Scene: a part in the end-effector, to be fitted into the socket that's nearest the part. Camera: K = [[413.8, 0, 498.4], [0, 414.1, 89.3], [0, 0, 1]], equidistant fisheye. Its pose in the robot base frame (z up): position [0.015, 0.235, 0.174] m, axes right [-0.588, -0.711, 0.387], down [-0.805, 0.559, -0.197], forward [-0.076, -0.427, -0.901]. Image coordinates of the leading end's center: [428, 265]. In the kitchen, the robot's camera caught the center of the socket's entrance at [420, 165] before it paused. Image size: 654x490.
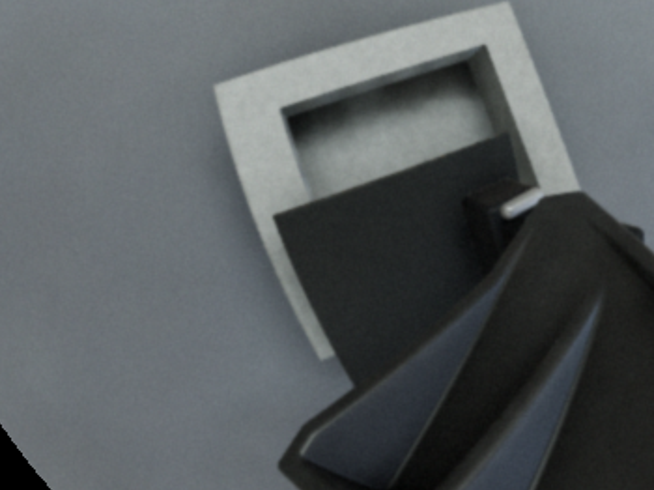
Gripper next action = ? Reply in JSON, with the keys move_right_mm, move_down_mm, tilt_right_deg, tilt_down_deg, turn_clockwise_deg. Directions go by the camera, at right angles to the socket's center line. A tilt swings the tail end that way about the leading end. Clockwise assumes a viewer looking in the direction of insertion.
{"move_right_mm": -0.1, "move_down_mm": -29.8, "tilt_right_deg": -11, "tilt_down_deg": -10, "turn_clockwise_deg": -2}
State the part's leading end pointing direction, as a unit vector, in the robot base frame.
[0.26, 0.04, -0.96]
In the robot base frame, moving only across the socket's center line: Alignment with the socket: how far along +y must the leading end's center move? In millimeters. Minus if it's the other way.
-18.9
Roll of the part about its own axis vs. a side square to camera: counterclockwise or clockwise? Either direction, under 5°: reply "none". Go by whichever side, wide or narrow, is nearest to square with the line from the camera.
clockwise
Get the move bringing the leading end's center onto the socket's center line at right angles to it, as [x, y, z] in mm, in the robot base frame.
[23.0, -18.9, 0.0]
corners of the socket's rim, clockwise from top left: [278, 108], [485, 43], [547, 208], [352, 297]
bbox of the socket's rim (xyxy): [278, 43, 547, 297]
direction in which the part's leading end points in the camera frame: [-0.55, 0.00, 0.83]
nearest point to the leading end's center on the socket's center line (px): [428, 164]
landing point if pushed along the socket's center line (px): [420, 258]
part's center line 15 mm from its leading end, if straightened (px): [442, 277]
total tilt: 15°
